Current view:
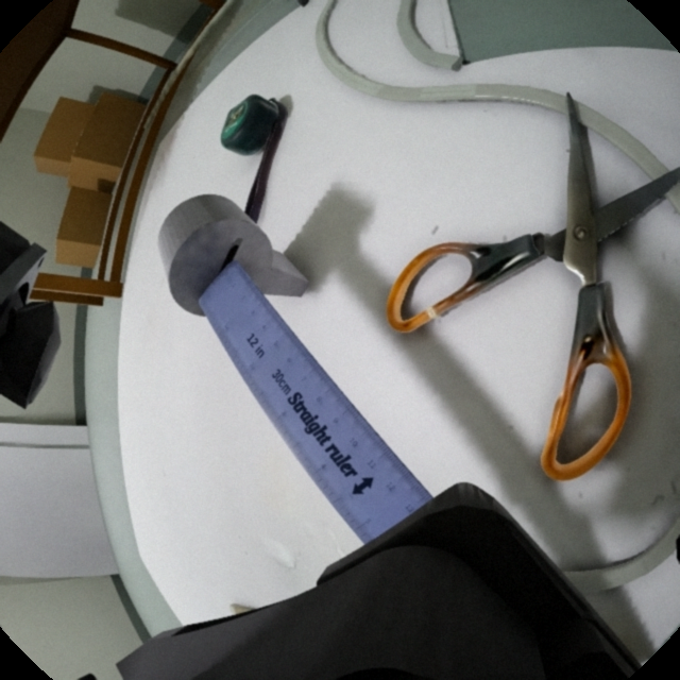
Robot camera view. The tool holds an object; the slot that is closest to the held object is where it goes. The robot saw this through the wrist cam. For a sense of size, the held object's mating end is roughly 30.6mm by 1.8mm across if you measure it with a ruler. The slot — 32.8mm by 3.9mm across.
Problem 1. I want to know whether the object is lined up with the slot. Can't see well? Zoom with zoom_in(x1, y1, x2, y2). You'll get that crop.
zoom_in(80, 210, 320, 450)
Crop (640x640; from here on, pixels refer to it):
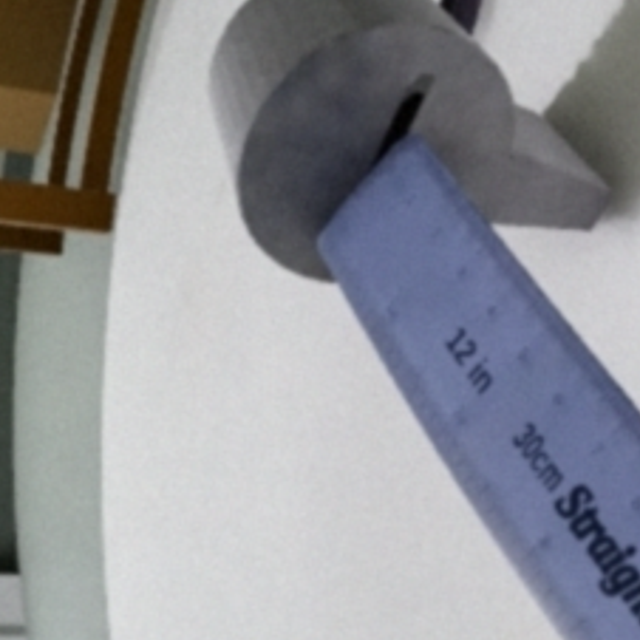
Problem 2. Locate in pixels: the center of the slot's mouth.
(382, 164)
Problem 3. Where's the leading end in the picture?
(361, 185)
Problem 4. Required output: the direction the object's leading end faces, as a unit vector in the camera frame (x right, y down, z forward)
[-0.61, -0.68, 0.42]
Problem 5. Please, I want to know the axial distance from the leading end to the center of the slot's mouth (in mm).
1.0 mm
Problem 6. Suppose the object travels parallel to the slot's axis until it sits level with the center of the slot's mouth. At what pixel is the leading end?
(360, 182)
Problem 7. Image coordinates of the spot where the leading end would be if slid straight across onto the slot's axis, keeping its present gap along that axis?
(384, 166)
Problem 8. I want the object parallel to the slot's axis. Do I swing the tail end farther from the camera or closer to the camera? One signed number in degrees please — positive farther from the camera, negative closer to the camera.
-6
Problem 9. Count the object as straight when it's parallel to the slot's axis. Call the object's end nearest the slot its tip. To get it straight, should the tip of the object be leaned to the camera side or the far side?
Lean it 6° to the far side.
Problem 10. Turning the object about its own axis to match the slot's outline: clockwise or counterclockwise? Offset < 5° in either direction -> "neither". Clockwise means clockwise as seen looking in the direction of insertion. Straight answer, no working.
counterclockwise
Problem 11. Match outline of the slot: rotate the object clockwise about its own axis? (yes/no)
no
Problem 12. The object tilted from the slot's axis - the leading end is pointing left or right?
left
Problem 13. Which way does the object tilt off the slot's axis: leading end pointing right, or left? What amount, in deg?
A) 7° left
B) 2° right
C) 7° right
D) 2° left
D
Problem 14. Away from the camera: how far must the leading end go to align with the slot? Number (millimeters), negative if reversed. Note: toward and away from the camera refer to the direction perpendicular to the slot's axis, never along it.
-0.9
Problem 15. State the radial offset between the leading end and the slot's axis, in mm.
5.7 mm
